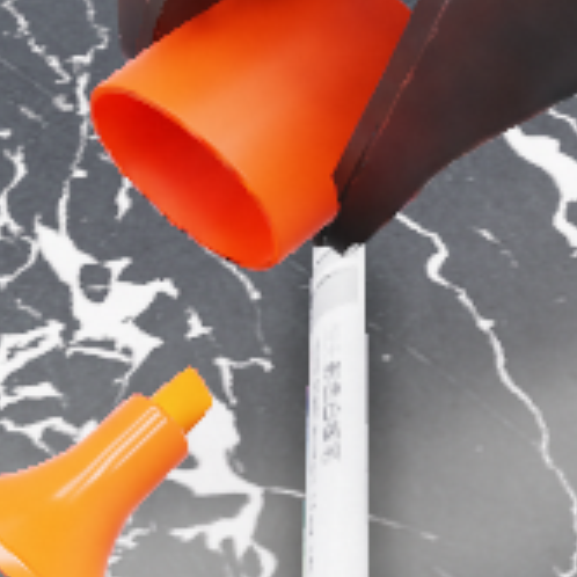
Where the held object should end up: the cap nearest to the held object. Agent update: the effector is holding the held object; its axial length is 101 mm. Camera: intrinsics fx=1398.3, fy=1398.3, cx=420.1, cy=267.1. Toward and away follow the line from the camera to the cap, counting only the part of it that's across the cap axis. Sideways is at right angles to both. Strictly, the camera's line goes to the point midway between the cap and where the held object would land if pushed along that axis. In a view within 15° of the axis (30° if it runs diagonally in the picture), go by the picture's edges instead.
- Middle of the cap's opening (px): (182, 179)
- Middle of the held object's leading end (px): (206, 380)
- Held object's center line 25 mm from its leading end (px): (10, 566)
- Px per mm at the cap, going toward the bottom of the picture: 9.8
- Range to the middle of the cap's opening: 14.6 cm
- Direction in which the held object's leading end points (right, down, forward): [0.61, -0.61, 0.50]
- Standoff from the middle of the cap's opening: 14.1 mm
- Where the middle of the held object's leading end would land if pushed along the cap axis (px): (300, 294)

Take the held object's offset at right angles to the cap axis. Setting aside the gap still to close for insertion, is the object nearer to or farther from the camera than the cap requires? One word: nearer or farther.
nearer

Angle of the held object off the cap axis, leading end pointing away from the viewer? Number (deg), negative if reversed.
-4

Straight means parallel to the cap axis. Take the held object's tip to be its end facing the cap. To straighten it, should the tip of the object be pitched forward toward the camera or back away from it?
The tip should be pitched back away from the camera.

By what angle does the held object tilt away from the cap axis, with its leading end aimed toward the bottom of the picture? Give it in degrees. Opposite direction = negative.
-2
